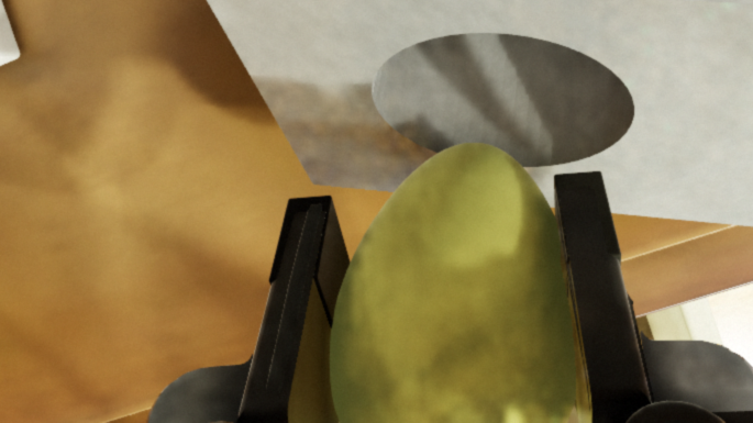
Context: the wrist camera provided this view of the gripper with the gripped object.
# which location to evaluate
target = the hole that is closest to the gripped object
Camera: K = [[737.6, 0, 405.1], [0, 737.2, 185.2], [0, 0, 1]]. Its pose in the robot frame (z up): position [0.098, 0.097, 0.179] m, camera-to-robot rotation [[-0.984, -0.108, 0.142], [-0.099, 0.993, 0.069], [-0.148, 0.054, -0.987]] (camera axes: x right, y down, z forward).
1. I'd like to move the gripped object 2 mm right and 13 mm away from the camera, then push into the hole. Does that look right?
No. That move goes the wrong way. Move the gripped object 2 mm right and 13 mm towards the camera. Then guide it straight in.
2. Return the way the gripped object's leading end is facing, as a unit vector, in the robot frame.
[0.01, -0.89, -0.46]
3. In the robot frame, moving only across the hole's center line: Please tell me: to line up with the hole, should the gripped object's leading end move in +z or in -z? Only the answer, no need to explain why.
+z
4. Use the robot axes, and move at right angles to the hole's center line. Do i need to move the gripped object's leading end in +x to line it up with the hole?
no
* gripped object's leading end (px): [479, 147]
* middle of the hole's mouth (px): [499, 110]
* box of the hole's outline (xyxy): [371, 32, 634, 167]
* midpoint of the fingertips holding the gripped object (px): [449, 237]
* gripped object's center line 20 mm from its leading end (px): [465, 263]
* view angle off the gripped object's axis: 63°
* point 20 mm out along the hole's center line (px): [483, 235]
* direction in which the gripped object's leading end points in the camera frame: [0.15, -0.91, 0.39]
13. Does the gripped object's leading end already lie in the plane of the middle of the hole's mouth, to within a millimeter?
yes
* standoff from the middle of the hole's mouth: 0 mm
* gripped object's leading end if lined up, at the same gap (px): [499, 111]
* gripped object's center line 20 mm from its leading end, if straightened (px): [464, 262]
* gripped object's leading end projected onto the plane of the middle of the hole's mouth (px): [479, 146]
